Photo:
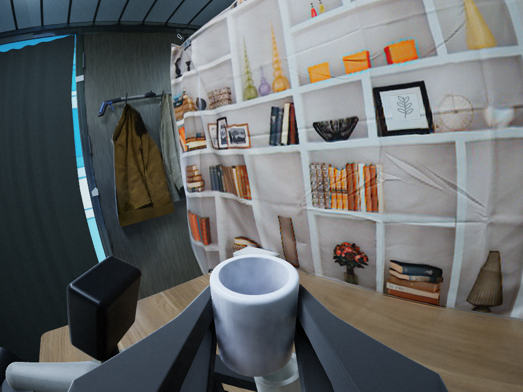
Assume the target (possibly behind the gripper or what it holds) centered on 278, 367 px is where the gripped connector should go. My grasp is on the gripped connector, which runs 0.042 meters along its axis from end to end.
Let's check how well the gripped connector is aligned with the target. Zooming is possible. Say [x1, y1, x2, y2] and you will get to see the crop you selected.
[160, 182, 370, 392]
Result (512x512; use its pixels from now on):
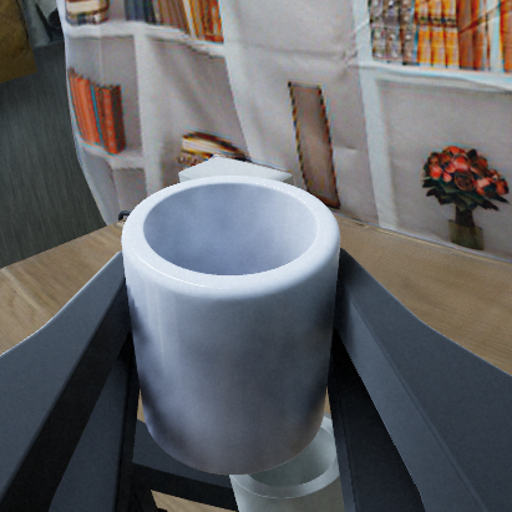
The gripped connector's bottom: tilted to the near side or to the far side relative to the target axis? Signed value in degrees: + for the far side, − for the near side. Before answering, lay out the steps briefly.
Bottom at (233, 408)
30 mm back along its center line: (231, 286)
If it were straight, that would be at (204, 276)
The difference has a component of 11.7 px to the near side
At about 3.04 px/mm, that's 11.7 / 3.04 = 3.8 mm
Its back end leans asin(3.8 / 30) = 7° that way, so its bottom points to the far side
Answer: +7
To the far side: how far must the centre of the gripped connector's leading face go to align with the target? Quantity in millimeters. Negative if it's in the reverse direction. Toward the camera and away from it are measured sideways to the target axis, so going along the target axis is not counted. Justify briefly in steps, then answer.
Bottom at (233, 408), target at (288, 451)
Gap along the axis ≈ 19.0 mm
Pushed straight on, it lands at (249, 472)
Its miss has a component of 13.2 px to the near side
Scale that way ≈ 3.35 px/mm
Offset = 13.2 / 3.35 = 3.9 mm
Answer: +3.9
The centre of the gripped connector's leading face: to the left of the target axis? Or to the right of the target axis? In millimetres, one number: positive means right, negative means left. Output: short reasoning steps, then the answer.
Bottom at (233, 408), target at (288, 451)
Gap along the axis ≈ 19.0 mm
Pushed straight on, it lands at (249, 472)
Its miss has a component of 42.7 px left
Scale that way ≈ 4.93 px/mm
Offset = 42.7 / 4.93 = 8.7 mm
Answer: -8.7
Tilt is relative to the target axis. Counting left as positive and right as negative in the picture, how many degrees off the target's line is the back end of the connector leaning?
-8°
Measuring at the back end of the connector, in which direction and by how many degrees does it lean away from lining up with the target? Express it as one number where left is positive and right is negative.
-8°
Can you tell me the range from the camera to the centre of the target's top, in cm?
14.4 cm
